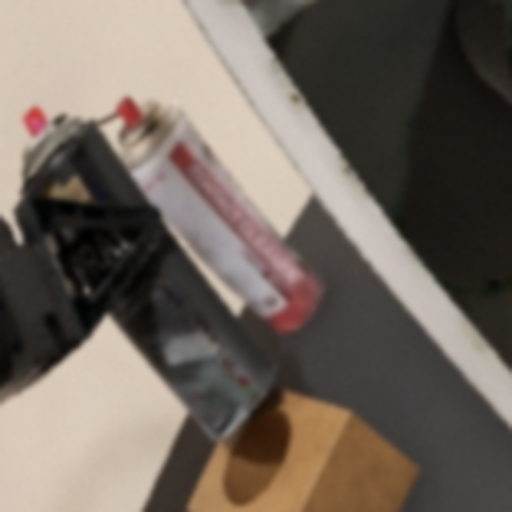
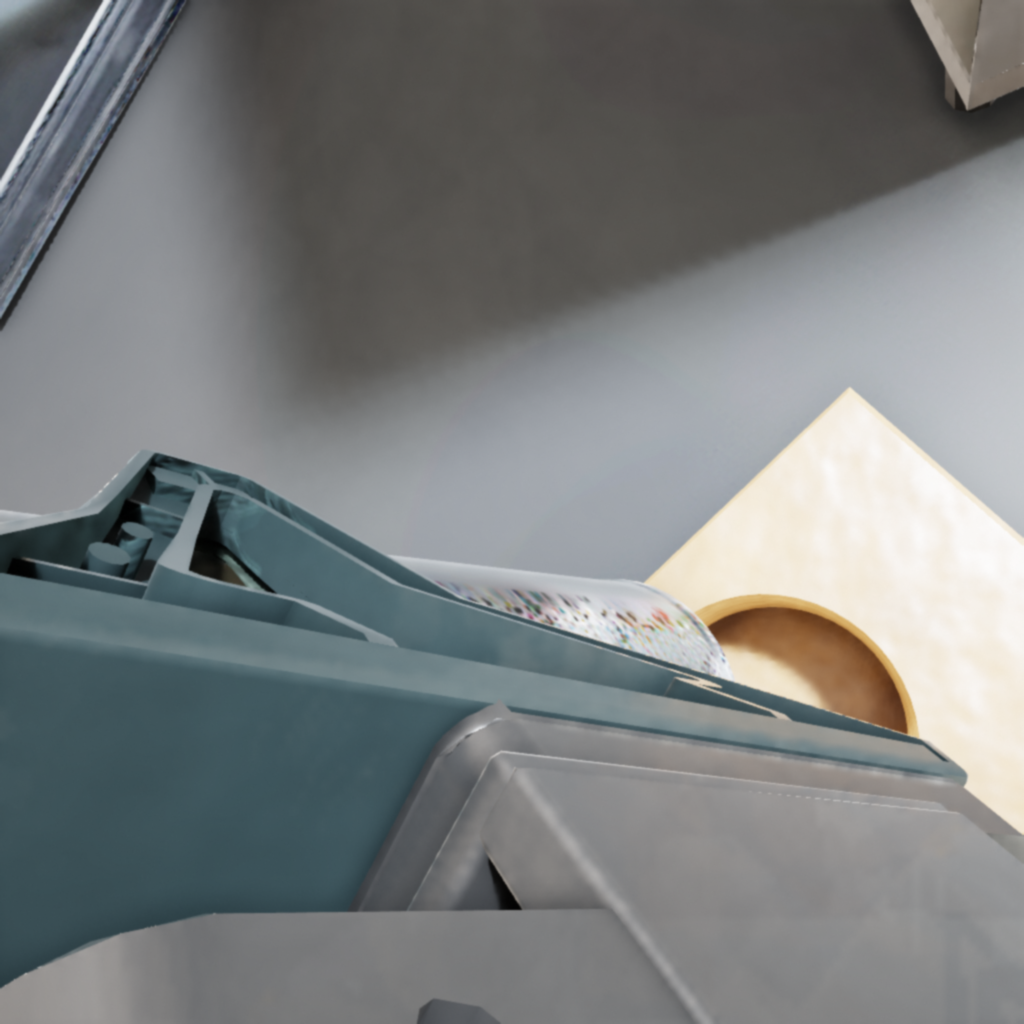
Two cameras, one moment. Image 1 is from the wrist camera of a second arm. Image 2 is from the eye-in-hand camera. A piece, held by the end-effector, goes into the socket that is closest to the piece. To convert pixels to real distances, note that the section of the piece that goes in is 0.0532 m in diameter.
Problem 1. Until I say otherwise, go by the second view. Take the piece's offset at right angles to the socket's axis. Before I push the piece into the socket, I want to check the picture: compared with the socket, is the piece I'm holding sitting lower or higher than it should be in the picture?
higher
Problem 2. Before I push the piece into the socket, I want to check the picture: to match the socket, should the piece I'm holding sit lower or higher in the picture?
lower
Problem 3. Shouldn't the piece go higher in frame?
No
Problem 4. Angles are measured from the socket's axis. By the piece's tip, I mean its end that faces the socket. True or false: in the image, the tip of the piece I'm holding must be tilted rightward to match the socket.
False
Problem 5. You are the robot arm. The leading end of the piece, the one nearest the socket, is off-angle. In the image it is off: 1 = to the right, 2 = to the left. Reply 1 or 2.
1
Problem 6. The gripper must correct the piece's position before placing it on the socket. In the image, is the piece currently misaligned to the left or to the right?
To the left
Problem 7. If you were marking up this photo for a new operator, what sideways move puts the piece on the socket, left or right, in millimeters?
Right, 27.5 mm
